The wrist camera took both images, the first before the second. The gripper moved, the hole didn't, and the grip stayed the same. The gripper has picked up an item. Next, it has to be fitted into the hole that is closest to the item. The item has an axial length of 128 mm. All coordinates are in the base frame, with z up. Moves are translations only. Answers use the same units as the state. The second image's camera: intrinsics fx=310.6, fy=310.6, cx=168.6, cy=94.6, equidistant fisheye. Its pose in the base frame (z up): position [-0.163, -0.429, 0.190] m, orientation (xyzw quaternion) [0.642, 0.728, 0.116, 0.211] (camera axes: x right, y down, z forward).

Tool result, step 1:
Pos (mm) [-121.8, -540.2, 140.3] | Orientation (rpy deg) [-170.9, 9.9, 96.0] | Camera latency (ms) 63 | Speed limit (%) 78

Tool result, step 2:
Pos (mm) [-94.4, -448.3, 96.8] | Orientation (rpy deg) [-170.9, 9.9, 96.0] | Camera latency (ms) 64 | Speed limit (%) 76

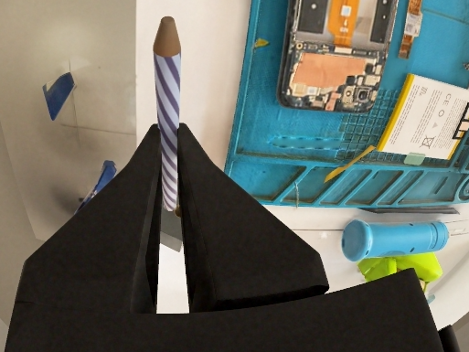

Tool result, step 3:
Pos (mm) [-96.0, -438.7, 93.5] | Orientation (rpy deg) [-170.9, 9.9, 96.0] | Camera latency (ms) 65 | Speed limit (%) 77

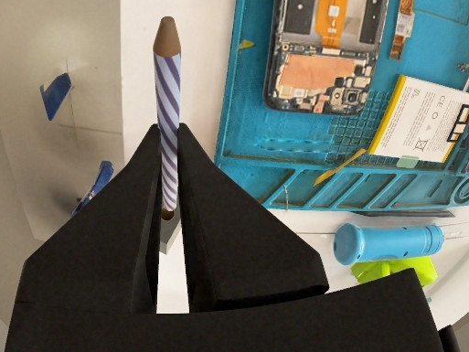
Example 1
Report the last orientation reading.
[-170.9, 9.9, 96.0]
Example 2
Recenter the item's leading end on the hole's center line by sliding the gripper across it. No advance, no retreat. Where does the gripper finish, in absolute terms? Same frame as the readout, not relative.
[-97.4, -441.0, 90.4]
